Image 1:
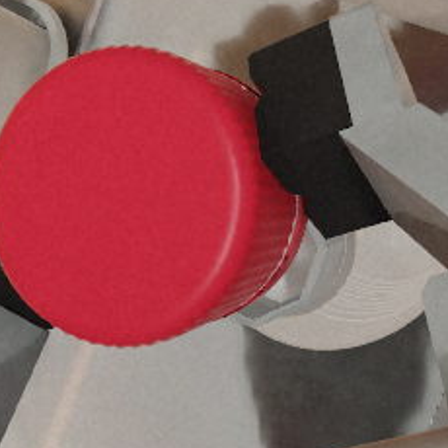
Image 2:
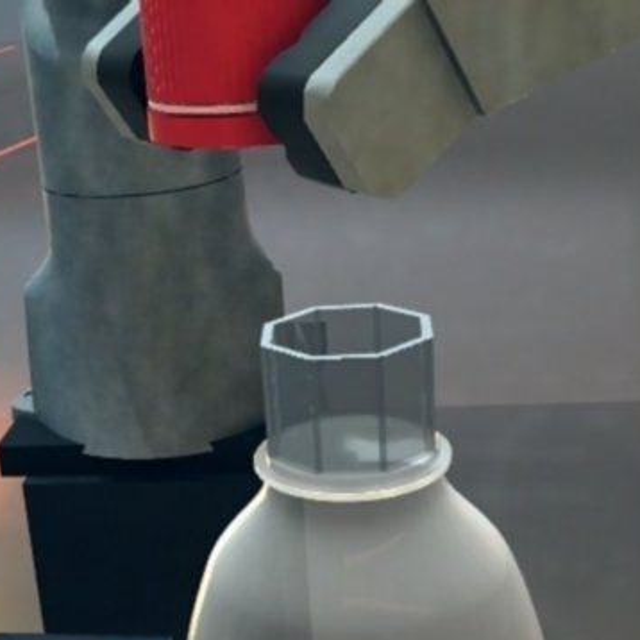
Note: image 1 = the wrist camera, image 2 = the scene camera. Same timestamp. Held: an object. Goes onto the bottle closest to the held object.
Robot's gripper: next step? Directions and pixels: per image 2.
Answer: Move the object 9.7 mm to the right and 1.5 mm further from the camera. Then push it straight on.

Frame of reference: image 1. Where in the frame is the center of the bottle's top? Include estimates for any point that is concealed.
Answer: [249, 249]

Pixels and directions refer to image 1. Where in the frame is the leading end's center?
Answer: [189, 194]

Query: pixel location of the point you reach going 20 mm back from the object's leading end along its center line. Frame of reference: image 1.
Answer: [113, 194]

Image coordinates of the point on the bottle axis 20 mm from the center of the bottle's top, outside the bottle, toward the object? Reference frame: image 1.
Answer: [207, 261]

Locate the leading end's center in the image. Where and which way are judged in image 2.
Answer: [265, 128]

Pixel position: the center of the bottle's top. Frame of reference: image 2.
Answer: [345, 330]

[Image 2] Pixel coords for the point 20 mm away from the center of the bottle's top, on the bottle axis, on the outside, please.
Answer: [339, 194]

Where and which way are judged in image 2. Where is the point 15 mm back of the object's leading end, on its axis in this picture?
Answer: [256, 14]

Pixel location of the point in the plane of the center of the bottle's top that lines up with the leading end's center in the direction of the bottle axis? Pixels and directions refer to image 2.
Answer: [279, 337]

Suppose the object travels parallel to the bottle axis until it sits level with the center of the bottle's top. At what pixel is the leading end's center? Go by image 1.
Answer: [258, 191]

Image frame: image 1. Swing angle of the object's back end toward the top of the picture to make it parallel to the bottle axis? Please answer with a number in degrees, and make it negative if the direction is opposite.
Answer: 0

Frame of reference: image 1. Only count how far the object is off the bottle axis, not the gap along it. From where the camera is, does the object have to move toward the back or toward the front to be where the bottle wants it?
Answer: back
